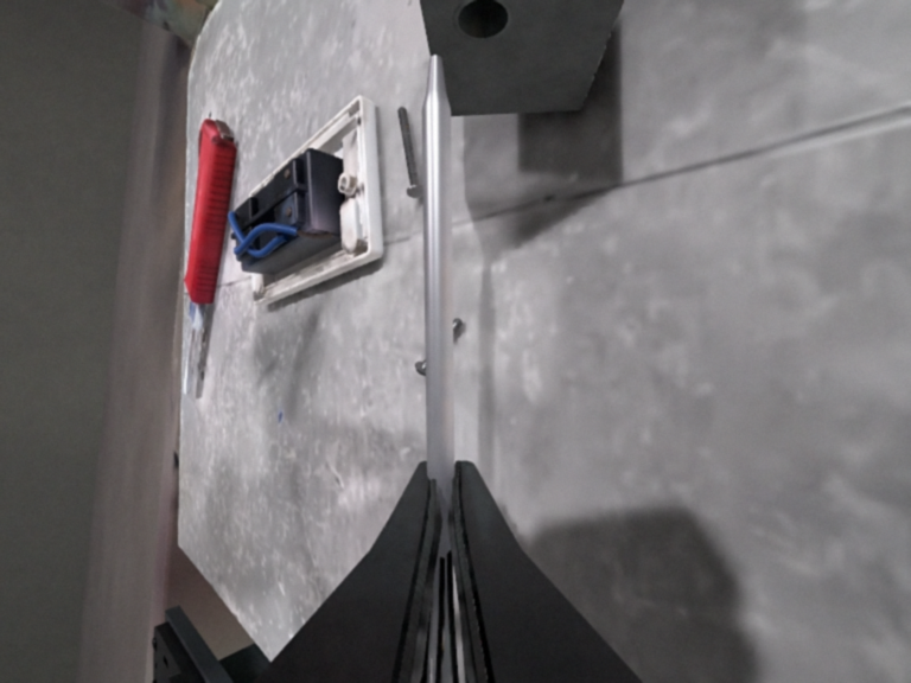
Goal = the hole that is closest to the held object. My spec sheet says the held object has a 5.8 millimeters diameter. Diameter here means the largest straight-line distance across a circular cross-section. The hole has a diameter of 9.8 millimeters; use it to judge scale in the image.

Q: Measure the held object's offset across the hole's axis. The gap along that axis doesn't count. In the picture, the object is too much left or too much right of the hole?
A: Too much left

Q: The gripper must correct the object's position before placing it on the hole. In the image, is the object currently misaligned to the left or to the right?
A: To the left

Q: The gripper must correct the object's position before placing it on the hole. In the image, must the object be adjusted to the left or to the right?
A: To the right

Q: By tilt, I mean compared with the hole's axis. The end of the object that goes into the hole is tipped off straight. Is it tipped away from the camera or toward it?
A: toward
